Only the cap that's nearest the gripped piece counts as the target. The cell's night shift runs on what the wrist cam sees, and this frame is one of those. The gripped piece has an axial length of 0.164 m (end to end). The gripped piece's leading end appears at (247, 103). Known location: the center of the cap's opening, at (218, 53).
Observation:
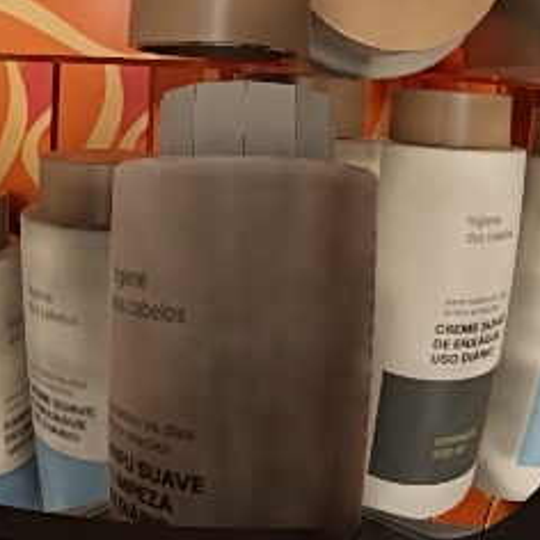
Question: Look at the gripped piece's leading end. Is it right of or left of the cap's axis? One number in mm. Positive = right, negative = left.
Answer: 7.5

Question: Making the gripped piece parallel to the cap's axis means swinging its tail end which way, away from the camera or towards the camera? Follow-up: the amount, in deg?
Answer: 13° away

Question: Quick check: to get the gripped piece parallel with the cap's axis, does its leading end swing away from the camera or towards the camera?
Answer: Towards

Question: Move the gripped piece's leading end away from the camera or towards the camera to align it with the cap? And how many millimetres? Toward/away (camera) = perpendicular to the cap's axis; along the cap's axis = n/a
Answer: Can't tell exactly from this view: somewhere between 8.0 mm away and 36.0 mm away. I'd look again from closer, or from another side.
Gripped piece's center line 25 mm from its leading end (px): (244, 214)
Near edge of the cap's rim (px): (216, 45)
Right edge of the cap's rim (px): (300, 57)
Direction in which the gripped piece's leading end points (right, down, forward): [0.03, -0.99, 0.16]
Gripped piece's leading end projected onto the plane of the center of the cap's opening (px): (250, 49)
